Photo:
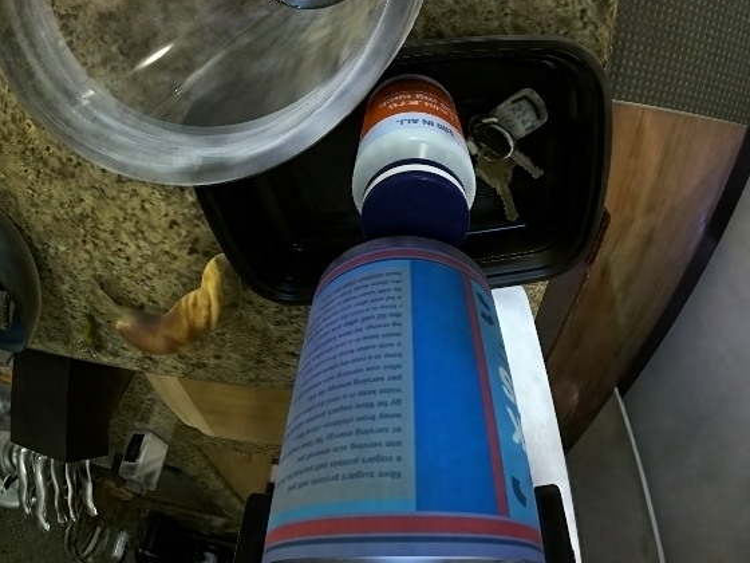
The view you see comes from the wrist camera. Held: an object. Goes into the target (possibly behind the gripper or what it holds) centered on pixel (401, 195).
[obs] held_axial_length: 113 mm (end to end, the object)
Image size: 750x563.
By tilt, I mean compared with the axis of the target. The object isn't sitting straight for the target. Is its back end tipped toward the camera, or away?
Toward

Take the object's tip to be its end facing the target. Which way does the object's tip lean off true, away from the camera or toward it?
Away

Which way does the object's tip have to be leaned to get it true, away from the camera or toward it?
Toward

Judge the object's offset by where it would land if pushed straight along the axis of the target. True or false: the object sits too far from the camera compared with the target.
True

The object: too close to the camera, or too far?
Too far

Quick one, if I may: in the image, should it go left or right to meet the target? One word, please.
left

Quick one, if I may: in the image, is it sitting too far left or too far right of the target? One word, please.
right

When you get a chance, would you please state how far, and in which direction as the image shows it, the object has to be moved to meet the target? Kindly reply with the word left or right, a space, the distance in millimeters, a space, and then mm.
left 1.2 mm
